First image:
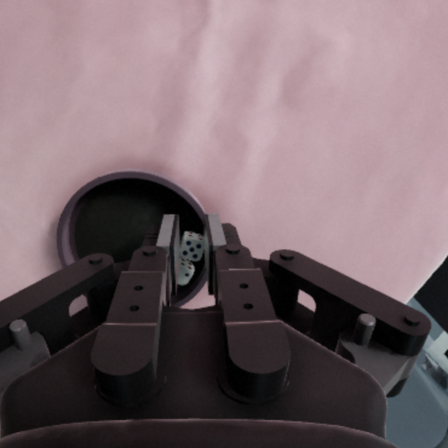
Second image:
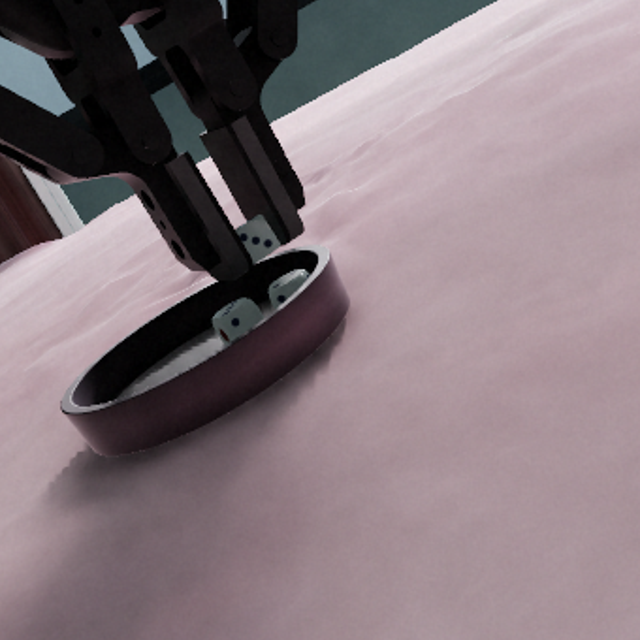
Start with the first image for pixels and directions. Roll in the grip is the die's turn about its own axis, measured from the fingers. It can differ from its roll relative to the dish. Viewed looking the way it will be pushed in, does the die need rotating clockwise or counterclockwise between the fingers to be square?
counterclockwise

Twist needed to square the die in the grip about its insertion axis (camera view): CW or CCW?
CCW

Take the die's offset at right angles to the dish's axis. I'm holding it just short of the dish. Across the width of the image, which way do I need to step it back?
To the left.

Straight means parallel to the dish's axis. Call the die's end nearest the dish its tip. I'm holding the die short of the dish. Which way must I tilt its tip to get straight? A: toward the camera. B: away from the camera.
A

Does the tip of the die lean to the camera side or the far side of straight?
It leans to the far side, by 7°.

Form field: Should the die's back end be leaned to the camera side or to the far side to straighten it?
The back end should be leaned 7° to the far side.

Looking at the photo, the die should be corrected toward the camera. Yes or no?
No

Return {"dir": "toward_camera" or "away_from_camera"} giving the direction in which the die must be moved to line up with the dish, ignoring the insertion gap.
{"dir": "away_from_camera"}
